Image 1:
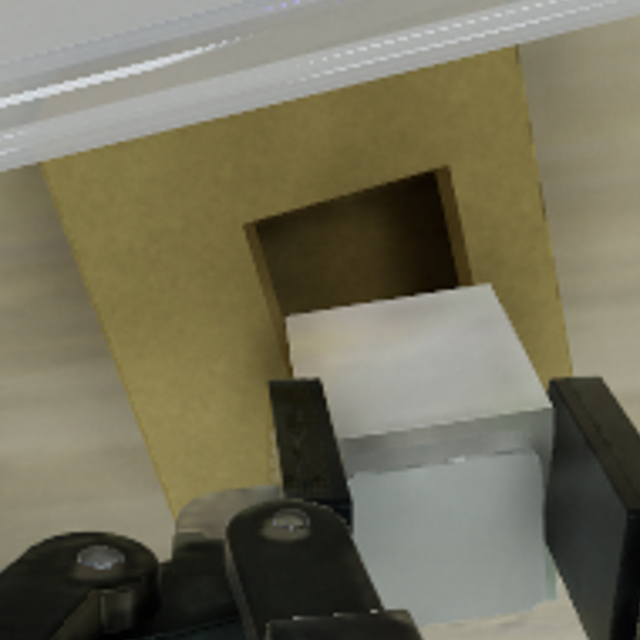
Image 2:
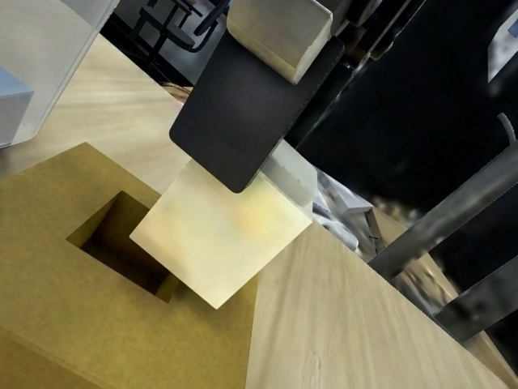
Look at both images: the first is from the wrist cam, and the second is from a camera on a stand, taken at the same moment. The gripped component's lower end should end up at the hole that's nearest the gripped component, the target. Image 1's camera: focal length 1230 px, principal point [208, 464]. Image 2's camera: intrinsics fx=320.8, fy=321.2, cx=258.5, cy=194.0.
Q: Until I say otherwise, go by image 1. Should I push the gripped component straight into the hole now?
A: No. Swing the gripped component's tail end 2° to the near side, pivoting on its leading end. Turn it 7° counterclockwise, as seen from its tail end. Shift the gripped component 14.0 mm to the near side. Then slide it straight in.

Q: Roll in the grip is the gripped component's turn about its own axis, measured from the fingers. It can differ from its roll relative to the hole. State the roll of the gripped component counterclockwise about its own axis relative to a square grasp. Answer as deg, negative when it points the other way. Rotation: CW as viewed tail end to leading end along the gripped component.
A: 8
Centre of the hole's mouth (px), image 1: [368, 289]
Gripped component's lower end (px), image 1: [396, 388]
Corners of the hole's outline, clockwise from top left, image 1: [242, 224], [449, 164], [487, 351], [296, 402]
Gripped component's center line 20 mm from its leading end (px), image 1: [415, 454]
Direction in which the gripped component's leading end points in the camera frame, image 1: [-0.02, -0.53, 0.84]
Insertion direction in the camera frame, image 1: [0.00, -0.51, 0.86]
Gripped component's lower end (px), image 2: [193, 247]
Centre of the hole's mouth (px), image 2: [142, 240]
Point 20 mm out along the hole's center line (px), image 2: [175, 197]
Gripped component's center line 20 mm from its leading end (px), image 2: [231, 205]
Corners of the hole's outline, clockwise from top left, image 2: [64, 239], [121, 190], [196, 241], [168, 304]
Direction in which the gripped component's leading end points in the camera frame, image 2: [-0.65, 0.68, 0.35]
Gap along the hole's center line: 8.8 mm
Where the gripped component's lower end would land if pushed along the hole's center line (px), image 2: [178, 263]
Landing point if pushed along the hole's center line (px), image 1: [389, 364]
